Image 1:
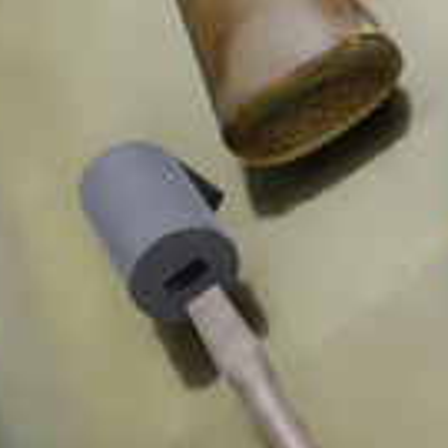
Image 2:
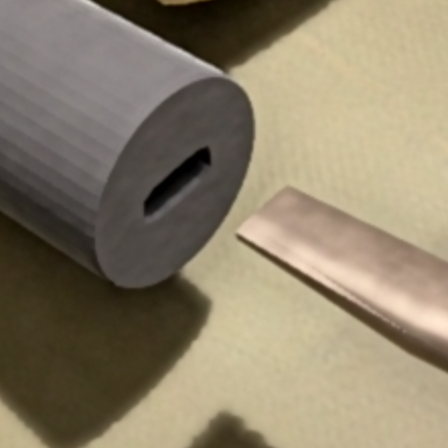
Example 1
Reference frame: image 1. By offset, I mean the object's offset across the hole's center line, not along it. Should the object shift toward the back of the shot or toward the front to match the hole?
Toward the back
